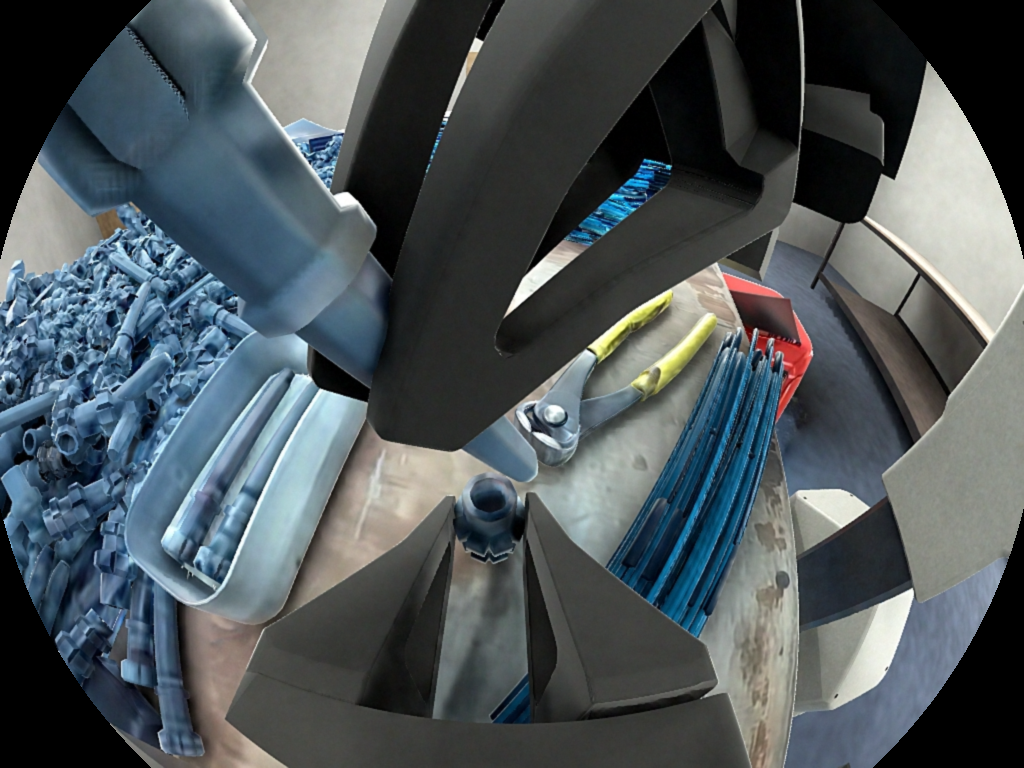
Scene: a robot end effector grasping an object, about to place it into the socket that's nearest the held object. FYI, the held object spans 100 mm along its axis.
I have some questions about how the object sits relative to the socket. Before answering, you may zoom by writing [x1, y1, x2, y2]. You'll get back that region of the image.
[450, 340, 640, 530]
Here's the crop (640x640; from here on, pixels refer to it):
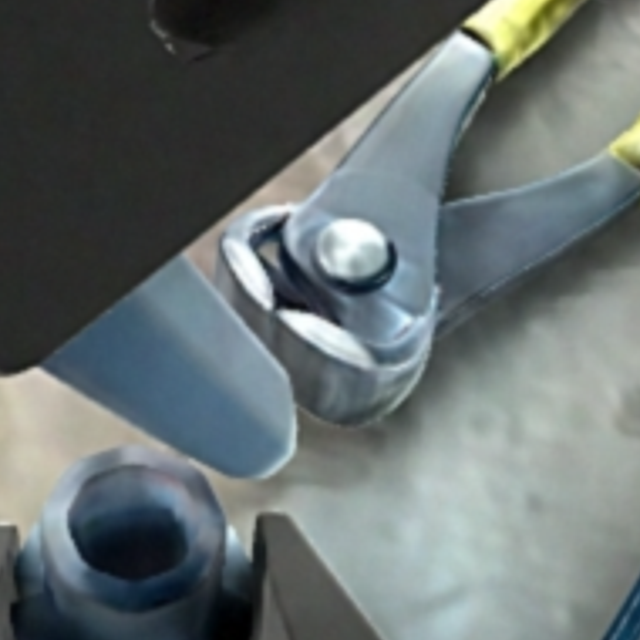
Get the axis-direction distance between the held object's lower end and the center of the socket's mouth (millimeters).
8.7 mm
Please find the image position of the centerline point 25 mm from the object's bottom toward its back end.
[137, 337]
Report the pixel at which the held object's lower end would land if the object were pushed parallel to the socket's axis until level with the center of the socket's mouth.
[244, 488]
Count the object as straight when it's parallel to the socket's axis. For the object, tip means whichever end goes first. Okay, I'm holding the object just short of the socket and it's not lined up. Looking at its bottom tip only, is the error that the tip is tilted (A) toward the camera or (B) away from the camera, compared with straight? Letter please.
B
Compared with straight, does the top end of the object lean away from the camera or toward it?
toward
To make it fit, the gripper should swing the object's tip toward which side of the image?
Left
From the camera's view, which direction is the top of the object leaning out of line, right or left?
Left
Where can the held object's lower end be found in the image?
[254, 436]
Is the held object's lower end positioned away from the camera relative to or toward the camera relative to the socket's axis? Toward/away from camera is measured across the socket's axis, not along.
away
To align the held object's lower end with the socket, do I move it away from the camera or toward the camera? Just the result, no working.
toward
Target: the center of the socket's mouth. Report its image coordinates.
[133, 521]
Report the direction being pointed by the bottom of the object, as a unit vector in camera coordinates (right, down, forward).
[0.30, 0.44, 0.85]
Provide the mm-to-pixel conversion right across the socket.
12.5
